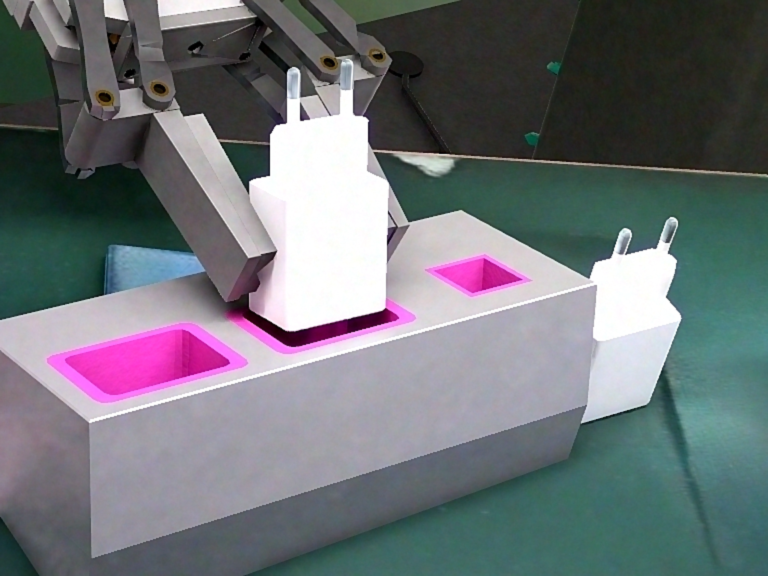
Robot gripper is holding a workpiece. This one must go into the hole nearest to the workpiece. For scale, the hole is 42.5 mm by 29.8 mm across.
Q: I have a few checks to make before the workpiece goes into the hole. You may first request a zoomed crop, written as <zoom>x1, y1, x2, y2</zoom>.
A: <zoom>130, 10, 560, 440</zoom>
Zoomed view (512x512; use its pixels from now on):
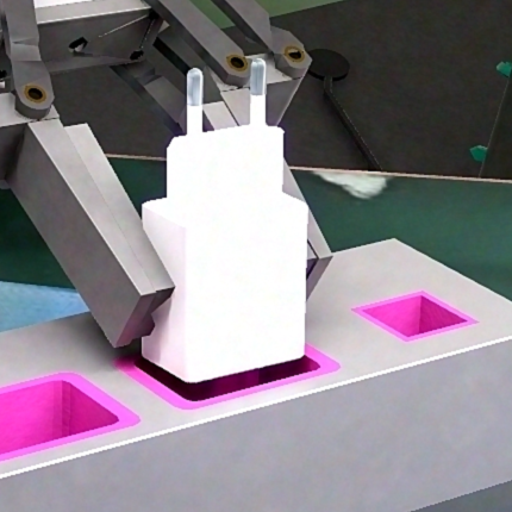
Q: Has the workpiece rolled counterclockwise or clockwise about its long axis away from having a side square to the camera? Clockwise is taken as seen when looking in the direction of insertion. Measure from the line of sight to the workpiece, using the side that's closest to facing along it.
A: Counterclockwise
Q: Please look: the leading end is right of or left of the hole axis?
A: Left
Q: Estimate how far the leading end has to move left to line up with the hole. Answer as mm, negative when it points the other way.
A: -1
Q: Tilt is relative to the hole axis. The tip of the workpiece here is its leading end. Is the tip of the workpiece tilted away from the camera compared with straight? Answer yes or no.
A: no
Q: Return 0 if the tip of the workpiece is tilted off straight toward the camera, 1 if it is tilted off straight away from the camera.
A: 0
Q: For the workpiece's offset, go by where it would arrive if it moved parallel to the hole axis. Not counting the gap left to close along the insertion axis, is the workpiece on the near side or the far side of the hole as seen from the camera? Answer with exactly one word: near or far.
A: far
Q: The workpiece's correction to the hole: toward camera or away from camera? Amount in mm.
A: Toward camera, 2 mm.
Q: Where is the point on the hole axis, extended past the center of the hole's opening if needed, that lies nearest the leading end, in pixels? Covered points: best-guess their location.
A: [227, 360]
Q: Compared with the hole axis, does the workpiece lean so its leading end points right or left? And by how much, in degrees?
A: Right, 0.7°
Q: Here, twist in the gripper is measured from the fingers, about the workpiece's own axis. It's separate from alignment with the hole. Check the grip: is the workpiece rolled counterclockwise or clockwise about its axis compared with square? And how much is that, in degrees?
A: Clockwise, 0.4°
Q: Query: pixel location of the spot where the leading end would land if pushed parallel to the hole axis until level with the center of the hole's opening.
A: [222, 360]
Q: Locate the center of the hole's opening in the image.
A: [227, 364]
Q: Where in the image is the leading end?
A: [222, 356]
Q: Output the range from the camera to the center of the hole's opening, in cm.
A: 70.6 cm
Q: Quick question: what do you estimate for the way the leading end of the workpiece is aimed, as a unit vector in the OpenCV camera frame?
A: [-0.02, 0.94, 0.35]
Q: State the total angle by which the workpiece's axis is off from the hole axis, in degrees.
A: 3.5°
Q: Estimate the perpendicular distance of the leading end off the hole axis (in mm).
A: 3 mm
